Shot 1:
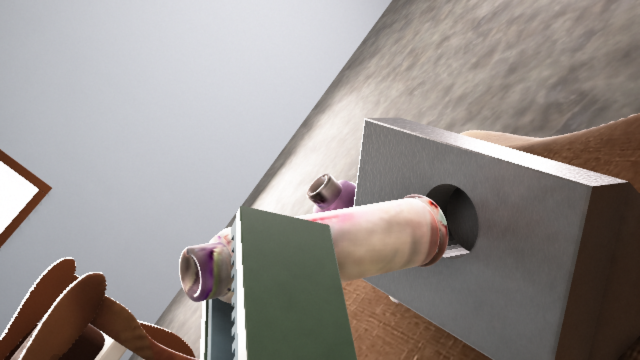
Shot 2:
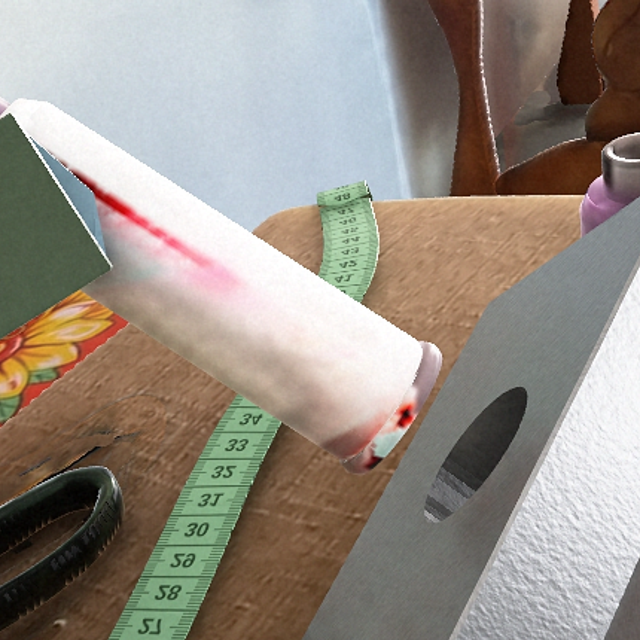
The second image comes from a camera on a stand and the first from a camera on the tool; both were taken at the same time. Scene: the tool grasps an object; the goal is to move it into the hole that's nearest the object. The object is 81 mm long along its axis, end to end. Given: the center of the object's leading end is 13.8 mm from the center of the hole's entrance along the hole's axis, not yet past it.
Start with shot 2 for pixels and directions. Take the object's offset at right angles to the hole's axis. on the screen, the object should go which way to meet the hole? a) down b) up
b
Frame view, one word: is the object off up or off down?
down
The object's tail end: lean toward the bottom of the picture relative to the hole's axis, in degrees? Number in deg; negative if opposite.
1.3
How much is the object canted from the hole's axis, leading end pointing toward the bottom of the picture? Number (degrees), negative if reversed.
-1.3
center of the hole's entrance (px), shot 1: (448, 221)
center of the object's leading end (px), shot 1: (421, 230)
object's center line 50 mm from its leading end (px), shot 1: (292, 251)
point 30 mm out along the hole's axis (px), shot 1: (379, 231)
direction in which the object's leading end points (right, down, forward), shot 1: [0.80, -0.07, 0.60]
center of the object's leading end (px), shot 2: (397, 413)
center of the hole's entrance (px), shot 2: (474, 454)
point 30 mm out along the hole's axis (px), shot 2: (320, 343)
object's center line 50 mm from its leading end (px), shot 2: (125, 228)
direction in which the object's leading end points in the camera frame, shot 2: [0.82, 0.55, 0.17]
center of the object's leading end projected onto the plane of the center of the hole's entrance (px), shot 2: (467, 463)
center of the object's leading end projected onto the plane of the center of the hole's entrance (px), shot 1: (450, 225)
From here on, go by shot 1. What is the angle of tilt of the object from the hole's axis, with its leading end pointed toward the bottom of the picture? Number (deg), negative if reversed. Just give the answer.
-0.6
